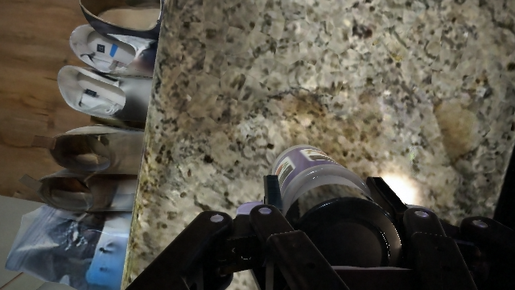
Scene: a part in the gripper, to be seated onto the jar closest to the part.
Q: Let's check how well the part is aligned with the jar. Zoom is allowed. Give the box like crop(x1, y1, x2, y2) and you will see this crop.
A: crop(240, 120, 410, 290)
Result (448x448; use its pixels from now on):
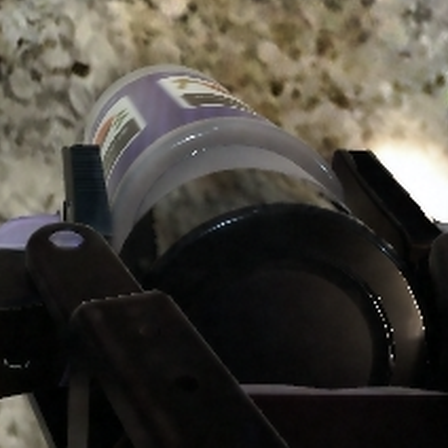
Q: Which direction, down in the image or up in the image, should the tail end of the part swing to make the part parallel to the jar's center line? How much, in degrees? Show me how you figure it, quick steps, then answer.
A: Leading end at (243, 299)
20 mm back along its center line: (276, 354)
If it were straight, that would be at (277, 356)
The difference has a component of 2.3 px up in the image
At about 6.65 px/mm, that's 2.3 / 6.65 = 0.3 mm
Its tail end leans asin(0.3 / 20) = 1° that way, so its leading end points down in the image
Answer: down, 1°
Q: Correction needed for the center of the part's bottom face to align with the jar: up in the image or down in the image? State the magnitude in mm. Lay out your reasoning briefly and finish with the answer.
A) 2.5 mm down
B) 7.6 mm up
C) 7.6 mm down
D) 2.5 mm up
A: Leading end at (243, 299), jar at (259, 284)
Gap along the axis ≈ 0.4 mm
Pushed straight on, it lands at (242, 298)
Its miss has a component of 14.5 px down in the image
Scale that way ≈ 5.75 px/mm
Offset = 14.5 / 5.75 = 2.5 mm
Answer: D
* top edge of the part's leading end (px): (246, 167)
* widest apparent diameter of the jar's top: 233 px
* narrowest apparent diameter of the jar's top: 219 px
